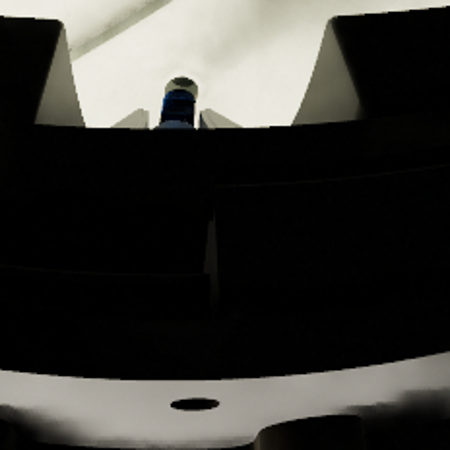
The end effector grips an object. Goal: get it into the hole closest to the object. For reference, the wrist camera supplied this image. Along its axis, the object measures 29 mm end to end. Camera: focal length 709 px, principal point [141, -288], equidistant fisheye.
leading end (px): [179, 101]
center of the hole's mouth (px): [181, 91]
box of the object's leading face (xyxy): [162, 87, 195, 115]
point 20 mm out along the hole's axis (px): [177, 123]
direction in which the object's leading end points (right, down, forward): [0.10, 0.05, 0.99]
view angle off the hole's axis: 23 degrees
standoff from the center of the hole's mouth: 12.1 mm
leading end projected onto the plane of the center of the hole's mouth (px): [181, 84]
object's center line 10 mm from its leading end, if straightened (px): [176, 118]

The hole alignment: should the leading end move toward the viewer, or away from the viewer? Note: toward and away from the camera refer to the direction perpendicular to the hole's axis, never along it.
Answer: away

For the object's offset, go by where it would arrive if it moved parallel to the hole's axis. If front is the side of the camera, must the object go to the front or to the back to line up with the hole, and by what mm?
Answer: To the back, 2.3 mm.

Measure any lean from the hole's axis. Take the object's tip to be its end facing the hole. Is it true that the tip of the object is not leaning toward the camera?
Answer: No

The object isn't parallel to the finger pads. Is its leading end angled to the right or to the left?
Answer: right

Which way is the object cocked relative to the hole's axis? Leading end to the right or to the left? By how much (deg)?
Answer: 1 degree left
